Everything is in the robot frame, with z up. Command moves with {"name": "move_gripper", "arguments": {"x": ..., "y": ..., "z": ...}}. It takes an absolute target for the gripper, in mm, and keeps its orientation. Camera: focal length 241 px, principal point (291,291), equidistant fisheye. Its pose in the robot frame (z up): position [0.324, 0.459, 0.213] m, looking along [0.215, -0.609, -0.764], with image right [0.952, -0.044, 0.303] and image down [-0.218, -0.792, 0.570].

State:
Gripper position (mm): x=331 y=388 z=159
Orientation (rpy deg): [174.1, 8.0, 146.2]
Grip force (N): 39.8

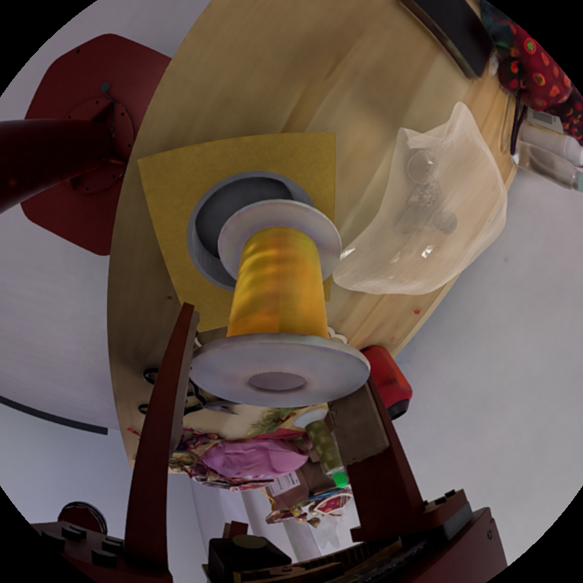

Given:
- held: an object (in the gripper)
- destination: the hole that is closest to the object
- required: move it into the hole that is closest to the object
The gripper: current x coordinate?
331 mm

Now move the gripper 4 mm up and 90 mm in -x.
{"name": "move_gripper", "arguments": {"x": 241, "y": 388, "z": 163}}

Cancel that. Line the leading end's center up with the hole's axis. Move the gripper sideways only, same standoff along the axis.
{"name": "move_gripper", "arguments": {"x": 322, "y": 391, "z": 159}}
